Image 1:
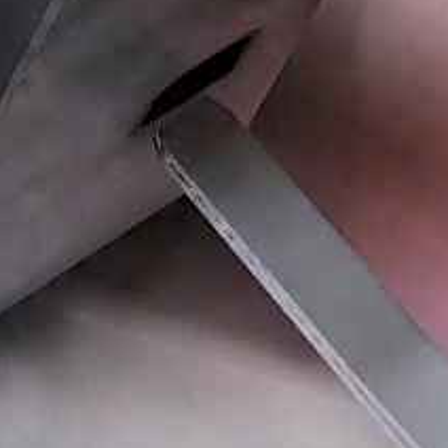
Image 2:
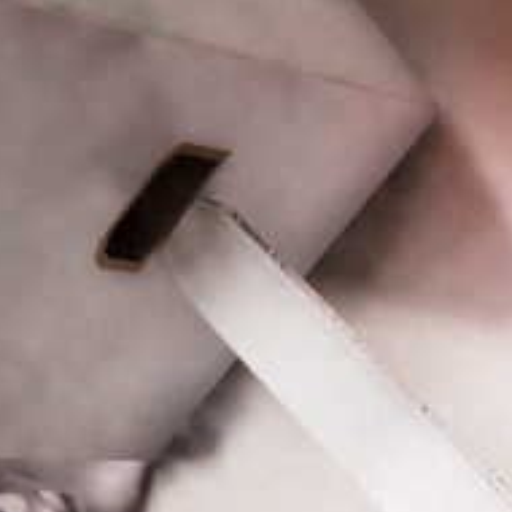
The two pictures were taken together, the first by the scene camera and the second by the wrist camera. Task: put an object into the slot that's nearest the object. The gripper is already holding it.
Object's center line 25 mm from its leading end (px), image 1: x=380, y=341
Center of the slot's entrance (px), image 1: x=196, y=79
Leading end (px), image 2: x=182, y=226
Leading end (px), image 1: x=178, y=115
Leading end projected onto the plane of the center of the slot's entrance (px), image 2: x=179, y=221
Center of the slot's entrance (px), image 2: x=155, y=208
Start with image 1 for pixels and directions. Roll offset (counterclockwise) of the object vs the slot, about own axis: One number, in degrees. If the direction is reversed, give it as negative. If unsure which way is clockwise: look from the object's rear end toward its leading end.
-0.8
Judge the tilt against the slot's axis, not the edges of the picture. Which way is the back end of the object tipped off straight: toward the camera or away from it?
The back end is tipped away from the camera.
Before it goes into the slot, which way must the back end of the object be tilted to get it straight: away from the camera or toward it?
The back end must be tilted 9.0° toward the camera.
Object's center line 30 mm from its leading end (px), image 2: x=414, y=470
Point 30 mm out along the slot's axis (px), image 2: x=344, y=476
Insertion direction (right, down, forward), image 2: [-0.53, -0.74, 0.41]
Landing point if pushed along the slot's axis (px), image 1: x=174, y=110
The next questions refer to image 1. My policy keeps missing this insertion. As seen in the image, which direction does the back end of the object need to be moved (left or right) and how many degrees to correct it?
Right, 2.4 degrees
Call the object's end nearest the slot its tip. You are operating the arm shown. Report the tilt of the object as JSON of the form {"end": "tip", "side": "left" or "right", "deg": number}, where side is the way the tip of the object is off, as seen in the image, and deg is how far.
{"end": "tip", "side": "right", "deg": 2.4}
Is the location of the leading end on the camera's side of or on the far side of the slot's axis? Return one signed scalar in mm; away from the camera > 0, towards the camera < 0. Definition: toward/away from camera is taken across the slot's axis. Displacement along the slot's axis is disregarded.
2.2
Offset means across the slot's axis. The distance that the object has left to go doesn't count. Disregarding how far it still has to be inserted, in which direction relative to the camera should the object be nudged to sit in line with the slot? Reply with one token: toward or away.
toward
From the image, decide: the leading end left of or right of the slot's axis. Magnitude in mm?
Left, 3.1 mm
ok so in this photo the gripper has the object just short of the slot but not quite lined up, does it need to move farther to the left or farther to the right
farther to the right
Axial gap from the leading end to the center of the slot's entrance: 0.5 mm
